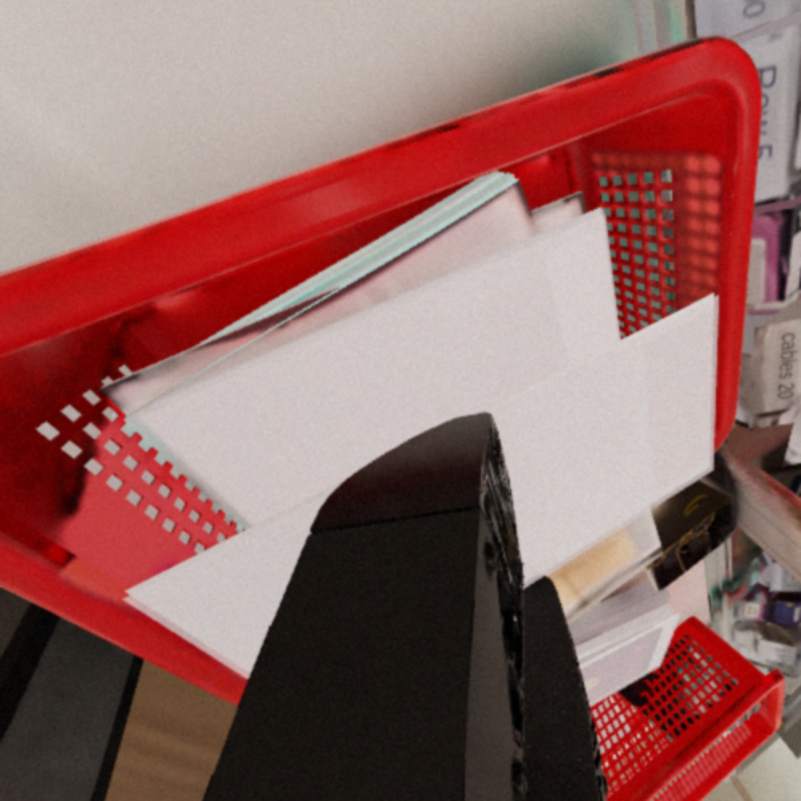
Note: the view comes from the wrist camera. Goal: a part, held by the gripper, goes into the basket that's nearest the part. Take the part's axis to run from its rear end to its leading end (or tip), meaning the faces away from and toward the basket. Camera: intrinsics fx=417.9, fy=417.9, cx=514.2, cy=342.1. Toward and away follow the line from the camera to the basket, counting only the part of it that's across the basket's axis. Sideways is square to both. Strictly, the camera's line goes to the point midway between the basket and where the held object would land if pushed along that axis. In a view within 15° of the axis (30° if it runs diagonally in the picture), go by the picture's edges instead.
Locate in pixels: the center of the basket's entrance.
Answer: [487, 435]
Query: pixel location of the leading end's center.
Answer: [510, 509]
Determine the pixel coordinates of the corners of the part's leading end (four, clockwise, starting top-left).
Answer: [125, 590], [713, 292], [709, 466], [316, 715]
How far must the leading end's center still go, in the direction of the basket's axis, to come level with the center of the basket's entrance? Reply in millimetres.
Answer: 18.6 mm
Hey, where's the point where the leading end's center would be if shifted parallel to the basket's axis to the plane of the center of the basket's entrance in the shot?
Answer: [489, 471]
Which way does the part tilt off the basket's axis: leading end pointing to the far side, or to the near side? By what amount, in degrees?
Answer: 0 degrees
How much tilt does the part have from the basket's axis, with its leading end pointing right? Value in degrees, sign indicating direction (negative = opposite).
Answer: 0
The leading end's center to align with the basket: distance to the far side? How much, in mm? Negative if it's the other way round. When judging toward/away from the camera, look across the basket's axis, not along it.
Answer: -16.3
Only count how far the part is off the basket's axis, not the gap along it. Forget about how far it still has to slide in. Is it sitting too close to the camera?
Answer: No
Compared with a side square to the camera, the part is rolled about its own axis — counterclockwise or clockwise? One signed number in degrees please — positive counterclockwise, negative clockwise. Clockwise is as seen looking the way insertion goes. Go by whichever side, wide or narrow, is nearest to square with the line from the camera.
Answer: -4
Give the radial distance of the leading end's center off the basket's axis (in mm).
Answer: 17.3
